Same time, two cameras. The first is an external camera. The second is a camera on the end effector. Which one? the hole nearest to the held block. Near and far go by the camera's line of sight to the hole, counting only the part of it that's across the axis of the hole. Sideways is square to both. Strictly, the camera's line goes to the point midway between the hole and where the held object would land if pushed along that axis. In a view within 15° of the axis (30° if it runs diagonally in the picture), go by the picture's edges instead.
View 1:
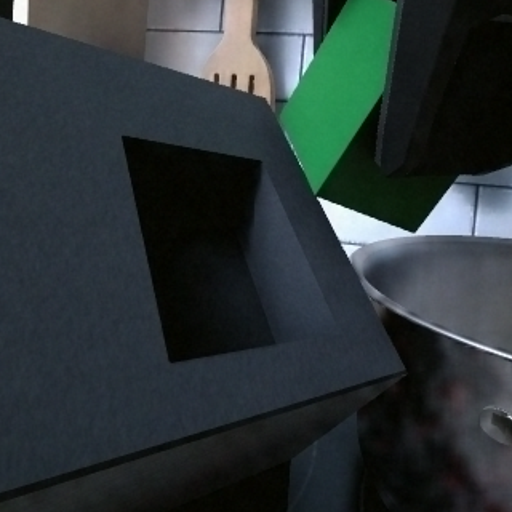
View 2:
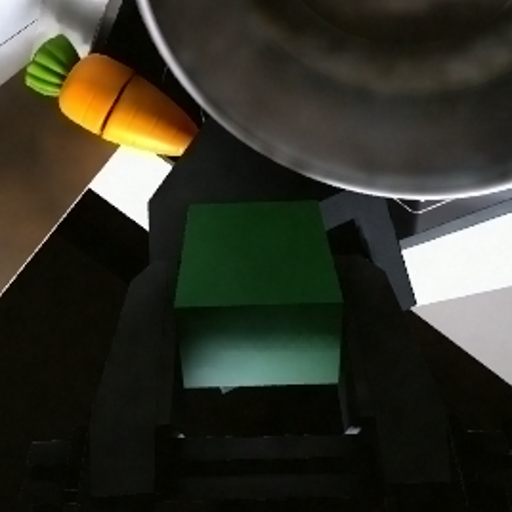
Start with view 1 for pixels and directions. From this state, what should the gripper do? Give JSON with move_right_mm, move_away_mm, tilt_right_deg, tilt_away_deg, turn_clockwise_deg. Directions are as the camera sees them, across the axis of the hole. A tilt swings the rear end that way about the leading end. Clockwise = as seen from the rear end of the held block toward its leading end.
{"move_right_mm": -9.3, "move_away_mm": -32.8, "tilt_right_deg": 7, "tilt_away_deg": -9, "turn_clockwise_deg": -18}

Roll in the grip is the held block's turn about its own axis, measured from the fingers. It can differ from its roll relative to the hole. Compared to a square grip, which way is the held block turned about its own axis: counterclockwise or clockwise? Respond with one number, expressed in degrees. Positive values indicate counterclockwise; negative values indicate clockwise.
0

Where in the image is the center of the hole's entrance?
[229, 232]

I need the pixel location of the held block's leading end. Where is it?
[340, 170]

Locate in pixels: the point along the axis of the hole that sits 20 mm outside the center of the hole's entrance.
[290, 154]

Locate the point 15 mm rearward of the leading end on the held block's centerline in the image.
[375, 117]

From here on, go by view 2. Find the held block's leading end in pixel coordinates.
[254, 238]

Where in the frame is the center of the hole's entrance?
[317, 272]

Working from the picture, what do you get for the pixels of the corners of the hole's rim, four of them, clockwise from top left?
[246, 266], [362, 214], [383, 278], [275, 326]

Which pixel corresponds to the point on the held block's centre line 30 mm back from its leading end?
[258, 321]

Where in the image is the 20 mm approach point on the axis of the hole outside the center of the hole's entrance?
[340, 319]

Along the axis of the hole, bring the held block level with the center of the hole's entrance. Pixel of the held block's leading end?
[249, 223]

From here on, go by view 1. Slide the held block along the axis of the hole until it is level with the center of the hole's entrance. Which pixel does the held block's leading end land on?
[323, 190]

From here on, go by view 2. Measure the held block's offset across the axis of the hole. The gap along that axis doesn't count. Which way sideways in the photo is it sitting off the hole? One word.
left

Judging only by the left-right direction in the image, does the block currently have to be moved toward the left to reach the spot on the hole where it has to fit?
No
